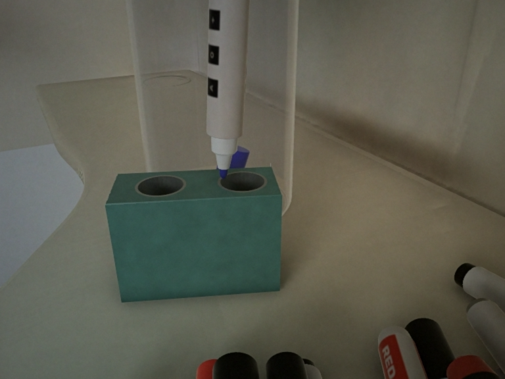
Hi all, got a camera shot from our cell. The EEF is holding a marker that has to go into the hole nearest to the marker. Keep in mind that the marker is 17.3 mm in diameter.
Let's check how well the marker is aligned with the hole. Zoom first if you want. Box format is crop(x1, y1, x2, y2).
crop(130, 60, 300, 230)
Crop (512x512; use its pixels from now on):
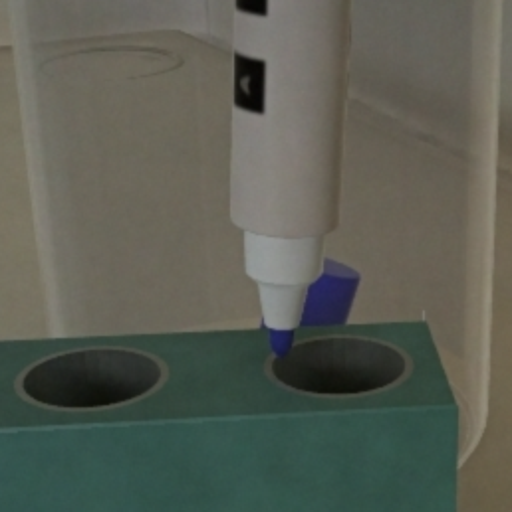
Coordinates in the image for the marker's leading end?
(280, 356)
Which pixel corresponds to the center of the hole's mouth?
(338, 364)
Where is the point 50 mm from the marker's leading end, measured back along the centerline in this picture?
(291, 49)
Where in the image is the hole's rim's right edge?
(405, 363)
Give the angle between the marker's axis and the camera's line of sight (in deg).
66 degrees
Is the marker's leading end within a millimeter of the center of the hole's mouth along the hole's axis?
Yes
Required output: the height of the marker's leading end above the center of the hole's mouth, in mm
0.4 mm
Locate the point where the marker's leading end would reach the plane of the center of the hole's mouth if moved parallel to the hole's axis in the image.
(280, 358)
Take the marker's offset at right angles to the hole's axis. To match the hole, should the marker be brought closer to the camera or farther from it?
Closer
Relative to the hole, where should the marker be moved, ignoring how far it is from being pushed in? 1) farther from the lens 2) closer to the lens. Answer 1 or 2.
2
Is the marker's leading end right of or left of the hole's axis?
Left
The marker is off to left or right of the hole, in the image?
Left
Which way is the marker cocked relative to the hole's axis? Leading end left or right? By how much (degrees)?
Left, 4 degrees
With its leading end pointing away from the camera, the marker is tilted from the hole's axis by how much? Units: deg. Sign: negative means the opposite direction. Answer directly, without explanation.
-1
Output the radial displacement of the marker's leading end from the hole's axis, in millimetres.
9.9 mm
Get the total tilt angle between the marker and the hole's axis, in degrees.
4 degrees
